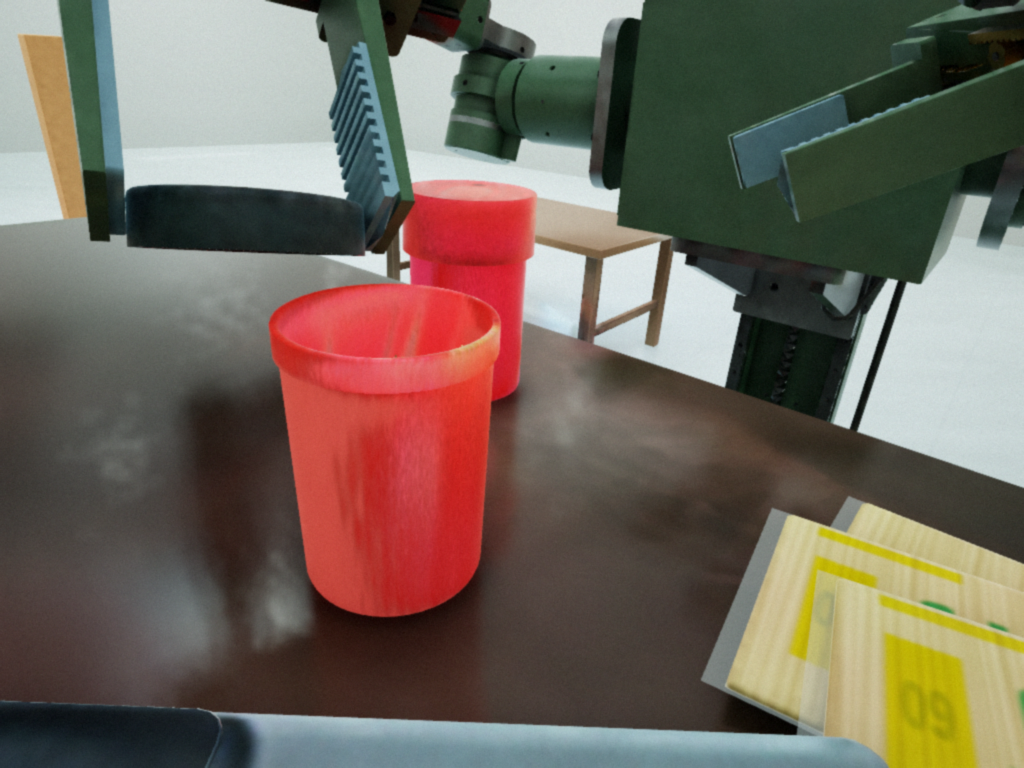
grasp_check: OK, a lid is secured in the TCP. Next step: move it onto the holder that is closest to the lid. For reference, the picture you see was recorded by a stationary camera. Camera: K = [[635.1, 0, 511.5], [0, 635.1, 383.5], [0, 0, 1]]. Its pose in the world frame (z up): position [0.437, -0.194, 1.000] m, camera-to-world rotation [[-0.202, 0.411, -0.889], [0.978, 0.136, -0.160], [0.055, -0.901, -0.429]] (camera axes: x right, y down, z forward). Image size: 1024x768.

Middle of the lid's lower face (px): (253, 251)
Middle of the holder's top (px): (388, 315)
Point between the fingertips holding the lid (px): (261, 216)
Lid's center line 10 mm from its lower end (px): (252, 208)
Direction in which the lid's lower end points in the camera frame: [-0.03, 0.98, 0.18]
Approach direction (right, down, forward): [-0.05, 0.90, 0.43]
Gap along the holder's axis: 8 mm
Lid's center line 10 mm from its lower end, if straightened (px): (248, 209)
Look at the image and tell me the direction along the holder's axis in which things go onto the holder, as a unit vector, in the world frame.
[0.00, 0.00, -1.00]
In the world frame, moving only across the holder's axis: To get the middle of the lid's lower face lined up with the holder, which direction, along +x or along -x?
+x
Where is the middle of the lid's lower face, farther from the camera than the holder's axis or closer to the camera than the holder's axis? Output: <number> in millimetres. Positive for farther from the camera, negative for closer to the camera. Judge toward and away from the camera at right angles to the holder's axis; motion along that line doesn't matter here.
26
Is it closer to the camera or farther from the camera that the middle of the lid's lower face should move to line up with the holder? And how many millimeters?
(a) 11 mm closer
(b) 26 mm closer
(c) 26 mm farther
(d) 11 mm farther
b
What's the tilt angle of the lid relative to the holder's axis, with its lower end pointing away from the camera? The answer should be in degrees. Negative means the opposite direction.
-14.8
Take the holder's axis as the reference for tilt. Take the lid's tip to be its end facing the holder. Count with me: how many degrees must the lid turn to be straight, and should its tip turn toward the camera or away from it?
14.8 degrees, away from the camera.
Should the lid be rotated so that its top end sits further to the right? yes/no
no
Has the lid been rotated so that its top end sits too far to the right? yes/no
yes
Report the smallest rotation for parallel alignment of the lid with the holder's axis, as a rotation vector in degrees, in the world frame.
[-4, 15, 0]
